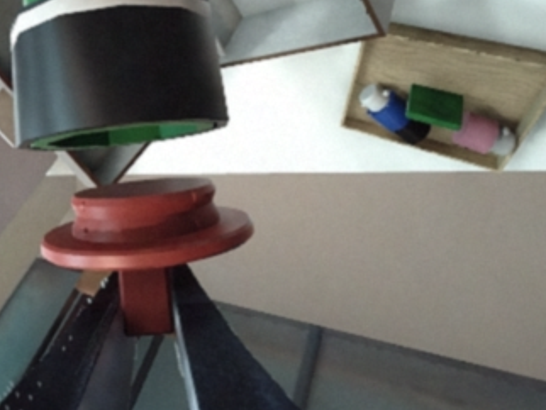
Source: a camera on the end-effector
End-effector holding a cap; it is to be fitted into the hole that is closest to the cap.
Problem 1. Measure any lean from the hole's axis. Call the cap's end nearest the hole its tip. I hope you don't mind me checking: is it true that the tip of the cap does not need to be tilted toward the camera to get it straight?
Yes
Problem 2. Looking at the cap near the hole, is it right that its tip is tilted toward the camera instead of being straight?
Yes
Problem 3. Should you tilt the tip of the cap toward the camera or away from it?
away
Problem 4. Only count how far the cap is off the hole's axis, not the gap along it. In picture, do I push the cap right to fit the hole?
No
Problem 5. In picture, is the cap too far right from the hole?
Yes
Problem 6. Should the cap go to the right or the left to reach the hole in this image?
The left
